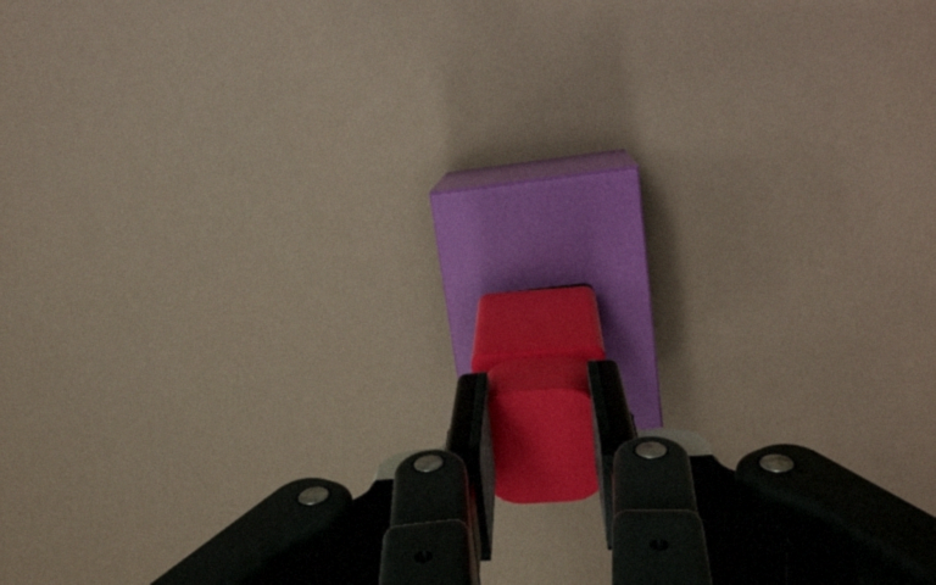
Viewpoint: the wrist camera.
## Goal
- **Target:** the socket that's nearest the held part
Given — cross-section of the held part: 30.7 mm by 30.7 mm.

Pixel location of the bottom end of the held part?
(540, 343)
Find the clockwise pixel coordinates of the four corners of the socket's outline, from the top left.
(477, 295), (594, 281), (606, 392), (492, 403)
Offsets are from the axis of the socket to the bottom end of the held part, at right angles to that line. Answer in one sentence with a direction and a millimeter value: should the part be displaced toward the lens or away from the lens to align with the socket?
It should be displaced 1.6 mm away from the lens.
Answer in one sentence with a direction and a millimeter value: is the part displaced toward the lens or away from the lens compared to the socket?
It is displaced 1.6 mm toward the lens.
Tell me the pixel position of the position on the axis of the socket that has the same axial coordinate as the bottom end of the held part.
(542, 348)
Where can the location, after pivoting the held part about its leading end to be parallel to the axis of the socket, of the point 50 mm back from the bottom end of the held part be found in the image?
(538, 416)
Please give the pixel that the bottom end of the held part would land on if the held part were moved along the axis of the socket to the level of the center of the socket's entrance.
(540, 338)
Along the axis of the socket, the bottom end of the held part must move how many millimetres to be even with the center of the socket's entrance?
3.8 mm
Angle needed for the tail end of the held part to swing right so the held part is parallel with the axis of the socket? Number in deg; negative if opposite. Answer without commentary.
-1
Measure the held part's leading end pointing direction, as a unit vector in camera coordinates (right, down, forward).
[0.07, -0.35, 0.94]
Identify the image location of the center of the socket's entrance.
(542, 344)
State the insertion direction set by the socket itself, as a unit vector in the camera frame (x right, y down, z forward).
[0.09, -0.25, 0.96]
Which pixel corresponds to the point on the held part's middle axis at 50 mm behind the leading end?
(542, 437)
